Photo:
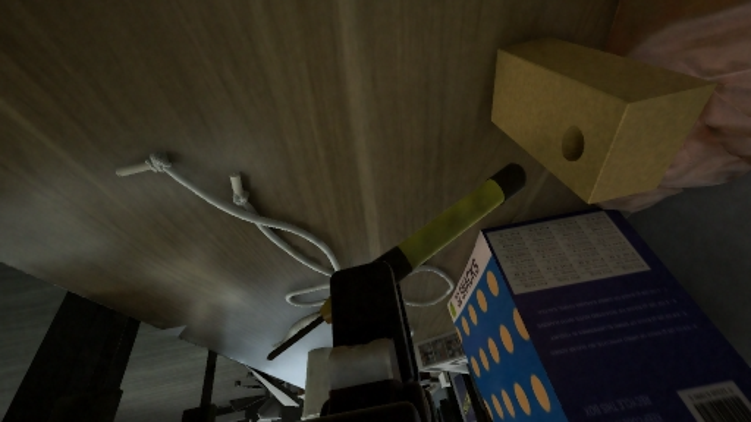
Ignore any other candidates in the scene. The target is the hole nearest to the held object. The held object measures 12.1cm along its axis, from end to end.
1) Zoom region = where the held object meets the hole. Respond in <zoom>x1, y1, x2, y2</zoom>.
<zoom>370, 20, 630, 280</zoom>
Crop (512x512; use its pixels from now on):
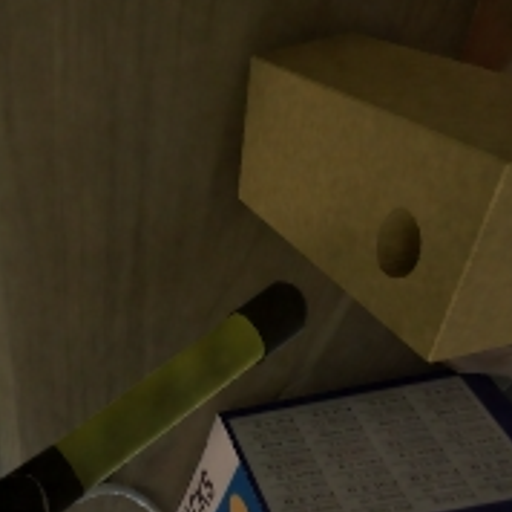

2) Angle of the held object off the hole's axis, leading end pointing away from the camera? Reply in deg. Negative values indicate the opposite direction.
11

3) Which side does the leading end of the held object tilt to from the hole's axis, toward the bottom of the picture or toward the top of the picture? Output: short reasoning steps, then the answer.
Leading end at x=293, y=302
50 mm back along its center line: x=102, y=432
If it were straight, that would be at x=62, y=356
The difference has a component of 78.1 px toward the bottom of the picture
At about 4.92 px/mm, that's 78.1 / 4.92 = 15.9 mm
Its tail end leans asin(15.9 / 50) = 19° that way, so its leading end points toward the top of the picture
So: up

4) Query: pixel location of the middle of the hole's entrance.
x=397, y=244

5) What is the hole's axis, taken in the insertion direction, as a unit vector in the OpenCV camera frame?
[0.97, -0.22, 0.00]

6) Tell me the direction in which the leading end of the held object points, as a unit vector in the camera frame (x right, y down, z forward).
[0.83, -0.53, 0.17]

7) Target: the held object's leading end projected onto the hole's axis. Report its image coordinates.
x=282, y=271

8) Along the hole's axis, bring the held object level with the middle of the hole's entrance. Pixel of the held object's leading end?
x=410, y=275
